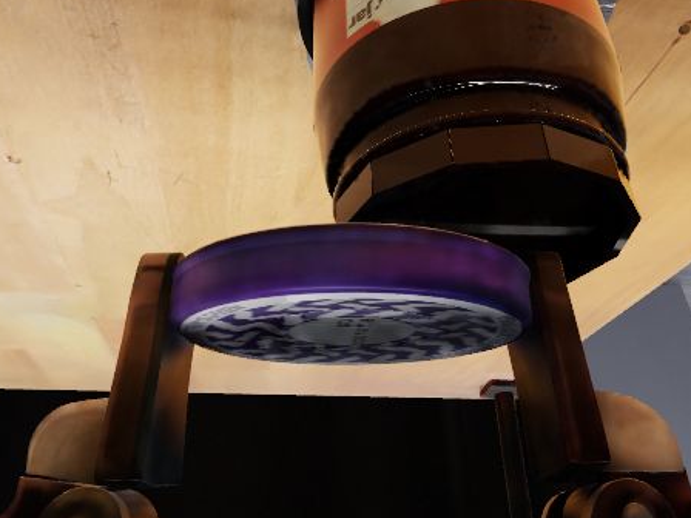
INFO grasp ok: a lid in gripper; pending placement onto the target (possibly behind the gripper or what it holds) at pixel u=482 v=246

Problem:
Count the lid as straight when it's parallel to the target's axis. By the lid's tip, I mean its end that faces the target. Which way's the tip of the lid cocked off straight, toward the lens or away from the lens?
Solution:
Toward

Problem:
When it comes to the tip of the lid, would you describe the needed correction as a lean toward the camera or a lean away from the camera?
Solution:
Away

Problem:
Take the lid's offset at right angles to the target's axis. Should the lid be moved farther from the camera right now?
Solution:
Yes

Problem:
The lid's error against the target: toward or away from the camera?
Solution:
Toward

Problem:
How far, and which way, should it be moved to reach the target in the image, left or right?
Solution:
26 mm right

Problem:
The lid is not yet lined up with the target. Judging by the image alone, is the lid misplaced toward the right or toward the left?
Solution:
Toward the left

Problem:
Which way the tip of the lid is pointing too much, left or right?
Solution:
It points too much to the right.

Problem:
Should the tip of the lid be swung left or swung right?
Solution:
It should be swung left.
